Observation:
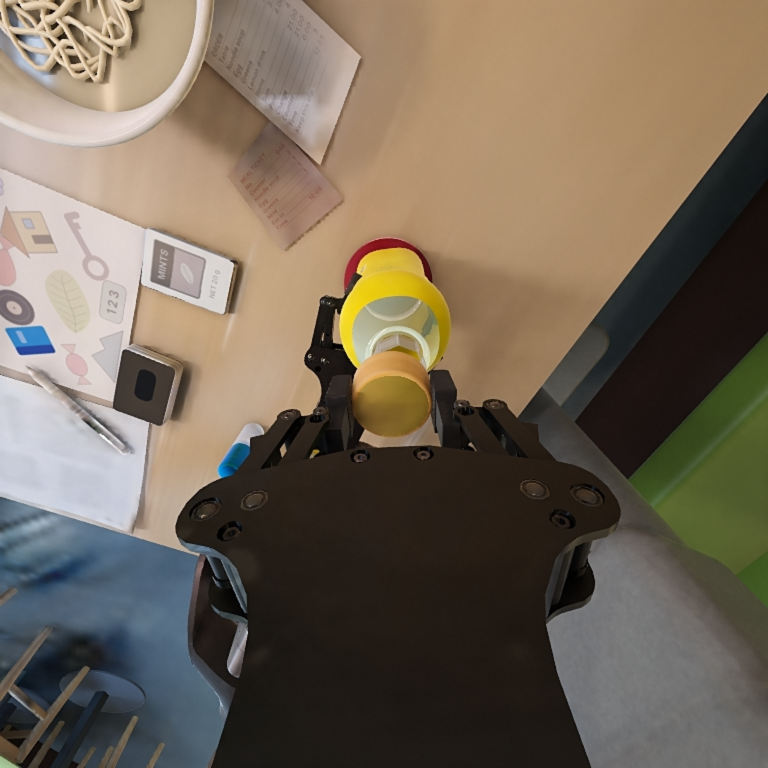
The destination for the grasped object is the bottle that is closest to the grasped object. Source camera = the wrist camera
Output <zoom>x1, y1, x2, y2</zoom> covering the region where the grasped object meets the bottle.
<zoom>330, 300, 450, 420</zoom>
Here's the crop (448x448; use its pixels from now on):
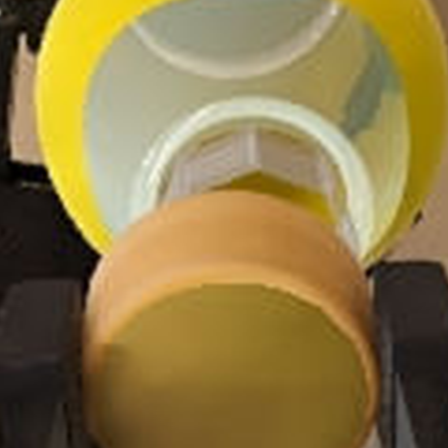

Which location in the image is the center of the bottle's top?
[256, 259]

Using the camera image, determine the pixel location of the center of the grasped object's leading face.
[228, 316]

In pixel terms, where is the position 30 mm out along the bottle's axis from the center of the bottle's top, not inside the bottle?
[268, 378]

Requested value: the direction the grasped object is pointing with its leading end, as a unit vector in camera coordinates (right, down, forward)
[0.00, -0.52, 0.86]

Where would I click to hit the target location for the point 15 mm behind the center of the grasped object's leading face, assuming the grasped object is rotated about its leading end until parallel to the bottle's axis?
[231, 383]

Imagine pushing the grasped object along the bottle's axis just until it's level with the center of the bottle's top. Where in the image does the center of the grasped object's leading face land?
[226, 255]

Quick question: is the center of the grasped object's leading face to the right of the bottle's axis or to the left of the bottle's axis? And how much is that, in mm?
left, 3.7 mm

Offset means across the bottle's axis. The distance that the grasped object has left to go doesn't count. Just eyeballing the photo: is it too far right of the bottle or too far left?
It's too far left.

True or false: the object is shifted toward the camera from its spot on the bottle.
True

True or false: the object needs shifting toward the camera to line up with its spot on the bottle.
False

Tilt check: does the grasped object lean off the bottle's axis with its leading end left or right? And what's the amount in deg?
right, 1°

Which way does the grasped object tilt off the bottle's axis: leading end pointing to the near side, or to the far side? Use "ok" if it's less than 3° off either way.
near side
